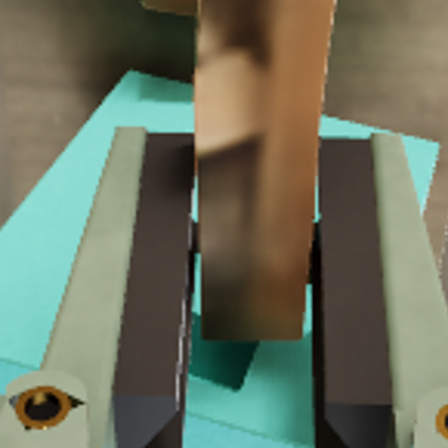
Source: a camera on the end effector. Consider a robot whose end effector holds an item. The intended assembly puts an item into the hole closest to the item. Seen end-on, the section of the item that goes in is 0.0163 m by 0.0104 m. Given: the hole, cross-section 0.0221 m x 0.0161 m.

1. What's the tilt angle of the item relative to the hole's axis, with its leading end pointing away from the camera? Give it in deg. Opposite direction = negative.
8
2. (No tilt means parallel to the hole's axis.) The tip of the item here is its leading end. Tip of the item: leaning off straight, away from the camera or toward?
Away
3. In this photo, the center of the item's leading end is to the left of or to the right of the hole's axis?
Right
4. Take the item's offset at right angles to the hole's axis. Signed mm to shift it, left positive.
10 mm
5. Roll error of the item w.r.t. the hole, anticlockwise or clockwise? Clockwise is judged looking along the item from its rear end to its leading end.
Anticlockwise
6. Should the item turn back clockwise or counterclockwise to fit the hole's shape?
clockwise
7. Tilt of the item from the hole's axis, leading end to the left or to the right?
Right
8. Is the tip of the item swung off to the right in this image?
Yes.
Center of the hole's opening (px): (187, 342)
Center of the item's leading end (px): (251, 320)
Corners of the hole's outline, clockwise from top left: (139, 297), (264, 331), (239, 393), (106, 355)
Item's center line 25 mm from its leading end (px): (256, 202)
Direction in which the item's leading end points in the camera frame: [0.00, 0.75, 0.67]
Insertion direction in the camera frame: [-0.10, 0.82, 0.56]
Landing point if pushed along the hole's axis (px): (247, 347)
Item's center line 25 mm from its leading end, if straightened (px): (272, 190)
